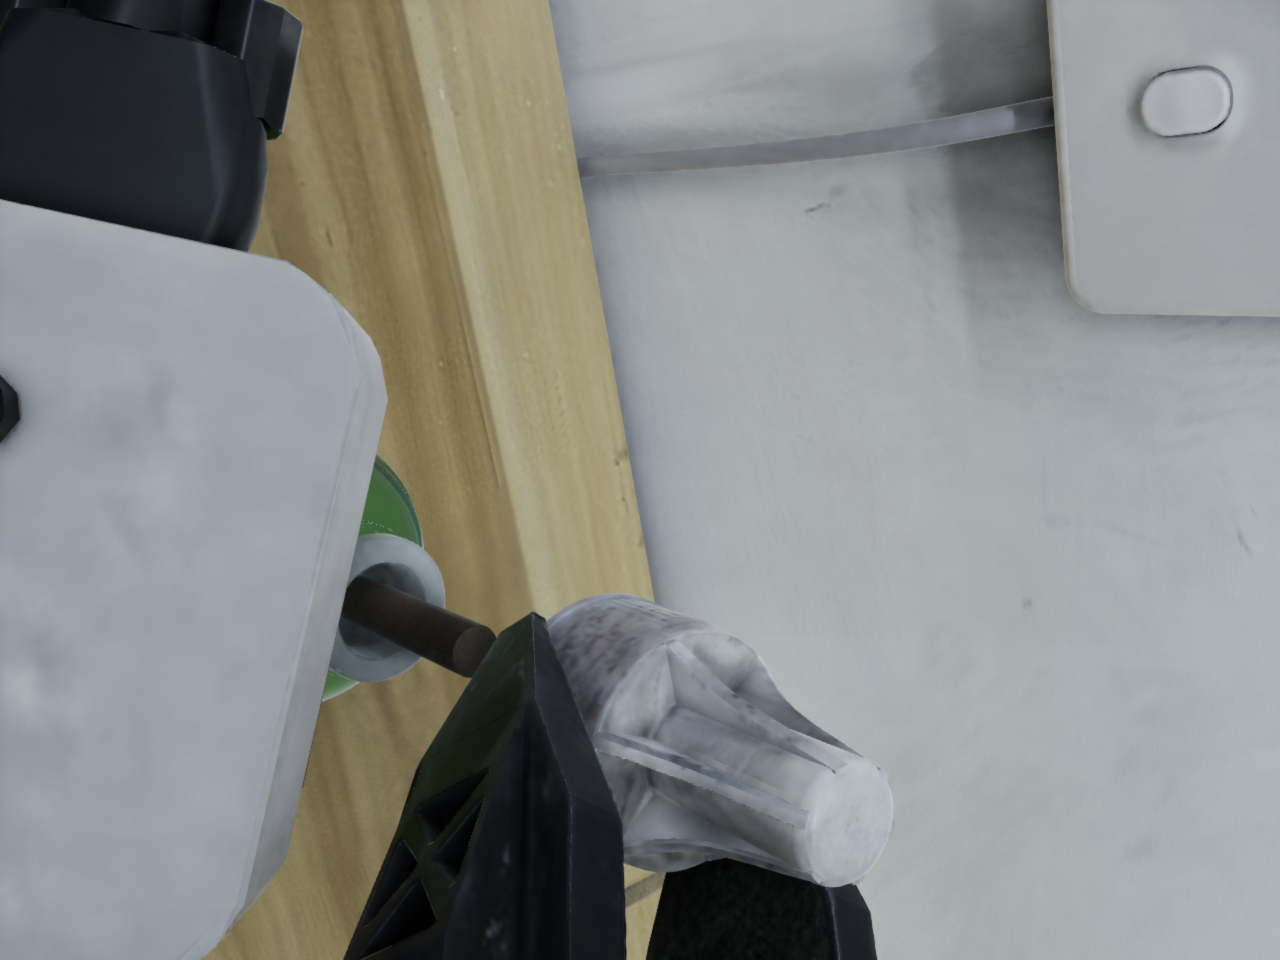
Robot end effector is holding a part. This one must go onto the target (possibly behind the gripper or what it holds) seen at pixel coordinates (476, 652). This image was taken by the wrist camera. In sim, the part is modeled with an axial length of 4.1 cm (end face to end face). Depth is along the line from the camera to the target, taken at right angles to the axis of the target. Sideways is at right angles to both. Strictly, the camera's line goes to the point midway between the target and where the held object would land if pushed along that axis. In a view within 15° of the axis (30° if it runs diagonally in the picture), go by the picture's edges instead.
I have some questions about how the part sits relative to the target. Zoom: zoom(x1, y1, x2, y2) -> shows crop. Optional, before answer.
zoom(360, 470, 850, 960)
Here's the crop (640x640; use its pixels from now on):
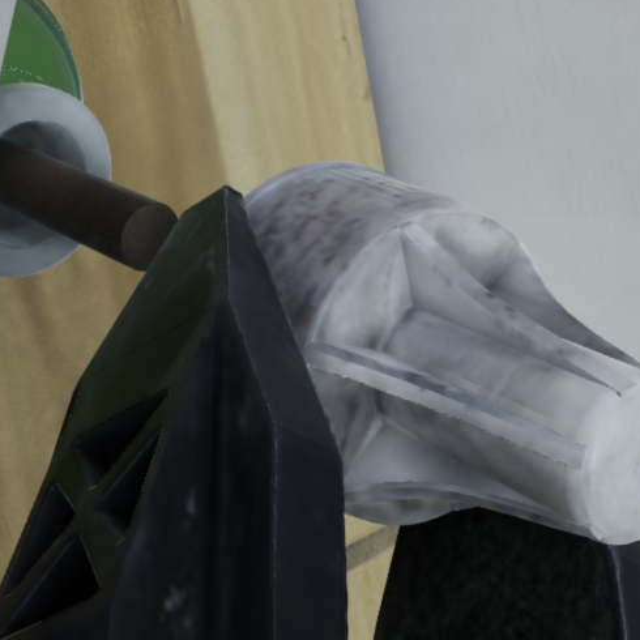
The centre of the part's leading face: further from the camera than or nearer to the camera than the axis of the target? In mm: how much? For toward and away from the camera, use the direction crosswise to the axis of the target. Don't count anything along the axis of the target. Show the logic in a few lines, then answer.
Leading end at (314, 314), target at (151, 238)
Gap along the axis ≈ 20.4 mm
Pushed straight on, it lands at (183, 253)
Its miss has a component of 35.0 px further from the camera
Scale that way ≈ 7.9 px/mm
Offset = 35.0 / 7.9 = 4.4 mm
Answer: Further, 4.4 mm
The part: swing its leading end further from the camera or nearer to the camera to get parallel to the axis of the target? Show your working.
Leading end at (314, 314)
30 mm back along its center line: (540, 417)
If it were straight, that would be at (568, 431)
The difference has a component of 29.5 px nearer to the camera
At about 7.97 px/mm, that's 29.5 / 7.97 = 3.7 mm
Its back end leans asin(3.7 / 30) = 7° that way, so its leading end points further from the camera
Answer: Nearer
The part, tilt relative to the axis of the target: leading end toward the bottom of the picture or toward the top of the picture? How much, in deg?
0°
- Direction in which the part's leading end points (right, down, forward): [-0.58, -0.10, 0.81]
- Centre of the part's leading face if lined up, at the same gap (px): (282, 298)
